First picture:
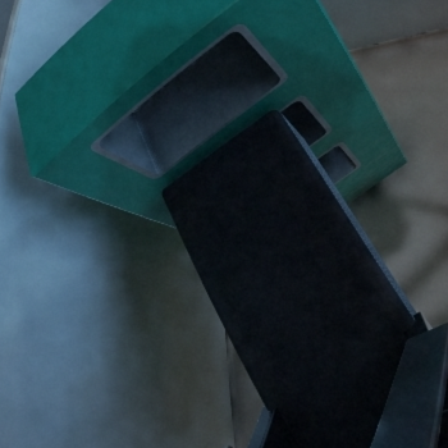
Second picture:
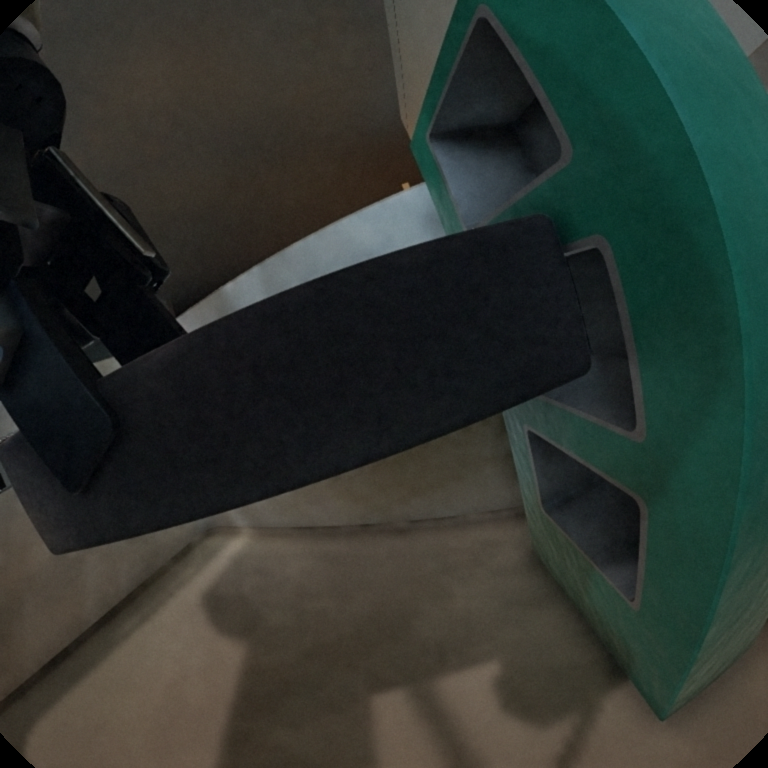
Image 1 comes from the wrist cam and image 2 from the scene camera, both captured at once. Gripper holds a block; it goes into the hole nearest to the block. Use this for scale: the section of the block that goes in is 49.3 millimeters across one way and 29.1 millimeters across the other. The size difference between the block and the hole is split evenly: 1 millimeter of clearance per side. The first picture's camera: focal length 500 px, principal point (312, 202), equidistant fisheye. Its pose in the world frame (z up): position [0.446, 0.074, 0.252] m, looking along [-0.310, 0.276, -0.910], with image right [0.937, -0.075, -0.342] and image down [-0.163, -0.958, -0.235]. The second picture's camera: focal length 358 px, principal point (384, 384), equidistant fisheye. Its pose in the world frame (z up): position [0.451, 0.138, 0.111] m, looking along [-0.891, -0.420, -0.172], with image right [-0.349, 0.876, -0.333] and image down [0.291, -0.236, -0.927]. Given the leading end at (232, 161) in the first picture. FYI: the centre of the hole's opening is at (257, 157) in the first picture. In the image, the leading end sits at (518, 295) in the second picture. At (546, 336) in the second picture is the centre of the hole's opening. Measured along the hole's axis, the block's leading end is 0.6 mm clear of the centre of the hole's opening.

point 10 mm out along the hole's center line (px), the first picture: (269, 178)
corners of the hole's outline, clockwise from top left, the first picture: (181, 186), (298, 99), (327, 132), (224, 206)
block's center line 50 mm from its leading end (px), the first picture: (300, 282)
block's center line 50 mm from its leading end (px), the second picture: (304, 373)
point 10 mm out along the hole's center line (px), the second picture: (506, 351)
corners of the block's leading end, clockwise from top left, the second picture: (465, 252), (555, 208), (598, 371), (494, 344)
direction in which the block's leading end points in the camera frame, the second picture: [0.94, -0.35, 0.02]
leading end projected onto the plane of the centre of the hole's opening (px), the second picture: (520, 295)
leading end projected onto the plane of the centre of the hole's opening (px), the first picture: (231, 159)
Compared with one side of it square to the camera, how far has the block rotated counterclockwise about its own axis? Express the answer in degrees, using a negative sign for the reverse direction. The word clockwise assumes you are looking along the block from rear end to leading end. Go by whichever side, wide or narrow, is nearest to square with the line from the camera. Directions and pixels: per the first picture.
13
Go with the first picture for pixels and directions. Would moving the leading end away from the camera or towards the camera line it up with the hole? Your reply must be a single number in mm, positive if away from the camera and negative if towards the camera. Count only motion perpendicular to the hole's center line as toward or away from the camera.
8
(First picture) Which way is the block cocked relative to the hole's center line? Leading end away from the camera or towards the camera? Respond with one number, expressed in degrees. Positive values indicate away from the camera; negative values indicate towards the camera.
0
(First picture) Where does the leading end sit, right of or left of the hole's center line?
left
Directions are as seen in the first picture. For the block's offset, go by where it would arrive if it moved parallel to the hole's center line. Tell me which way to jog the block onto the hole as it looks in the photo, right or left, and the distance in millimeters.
Right, 9 millimeters
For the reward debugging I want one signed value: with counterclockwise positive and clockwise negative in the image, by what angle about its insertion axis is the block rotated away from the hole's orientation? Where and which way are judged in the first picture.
-2°
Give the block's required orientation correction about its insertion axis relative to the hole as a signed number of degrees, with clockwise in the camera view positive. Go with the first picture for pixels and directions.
-2°
